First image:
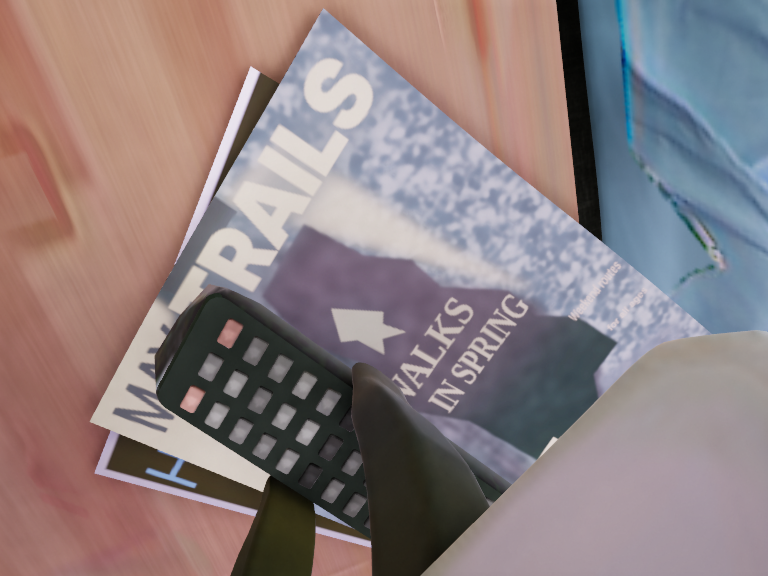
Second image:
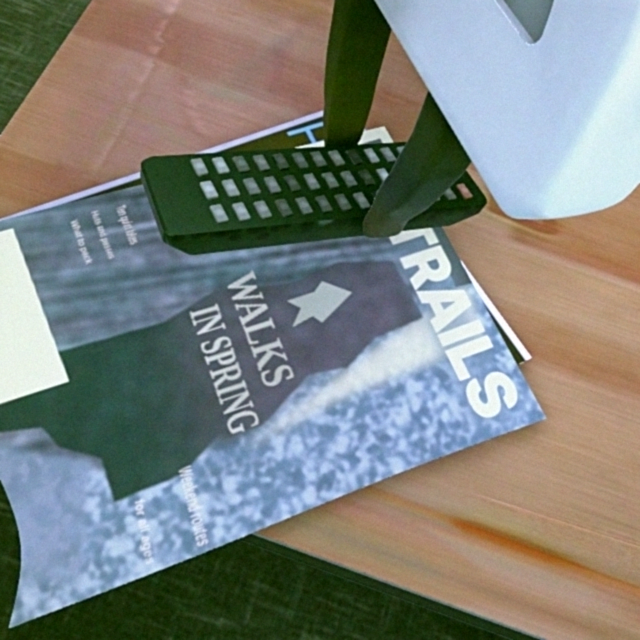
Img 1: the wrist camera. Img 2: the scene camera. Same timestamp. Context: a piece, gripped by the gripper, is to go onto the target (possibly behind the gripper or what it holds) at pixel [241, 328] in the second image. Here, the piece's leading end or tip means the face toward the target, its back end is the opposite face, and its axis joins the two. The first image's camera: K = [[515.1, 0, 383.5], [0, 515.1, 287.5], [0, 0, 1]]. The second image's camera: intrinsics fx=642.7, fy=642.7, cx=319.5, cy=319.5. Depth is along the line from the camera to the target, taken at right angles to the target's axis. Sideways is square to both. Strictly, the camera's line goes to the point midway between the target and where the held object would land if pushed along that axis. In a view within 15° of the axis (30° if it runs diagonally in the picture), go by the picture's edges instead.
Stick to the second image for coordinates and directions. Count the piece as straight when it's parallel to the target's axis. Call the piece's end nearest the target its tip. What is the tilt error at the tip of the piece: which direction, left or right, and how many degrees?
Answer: Left, 9°

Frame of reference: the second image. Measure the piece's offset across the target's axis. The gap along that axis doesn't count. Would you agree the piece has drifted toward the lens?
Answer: No

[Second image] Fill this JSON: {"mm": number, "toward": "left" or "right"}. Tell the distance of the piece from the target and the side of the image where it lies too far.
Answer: {"mm": 33.2, "toward": "right"}

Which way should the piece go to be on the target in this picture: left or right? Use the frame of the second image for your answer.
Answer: left

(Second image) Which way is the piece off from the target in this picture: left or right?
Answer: right

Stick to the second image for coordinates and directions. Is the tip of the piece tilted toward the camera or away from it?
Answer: toward

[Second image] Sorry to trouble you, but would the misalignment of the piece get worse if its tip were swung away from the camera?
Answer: No

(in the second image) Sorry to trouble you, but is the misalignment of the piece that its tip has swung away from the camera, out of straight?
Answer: No

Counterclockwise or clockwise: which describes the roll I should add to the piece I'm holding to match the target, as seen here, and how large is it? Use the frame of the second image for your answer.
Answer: Counterclockwise, 2°.

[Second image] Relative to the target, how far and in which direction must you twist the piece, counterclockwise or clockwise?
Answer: Twist it 2° counterclockwise.

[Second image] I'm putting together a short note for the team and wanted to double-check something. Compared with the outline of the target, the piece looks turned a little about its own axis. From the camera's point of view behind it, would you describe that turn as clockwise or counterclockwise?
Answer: Clockwise
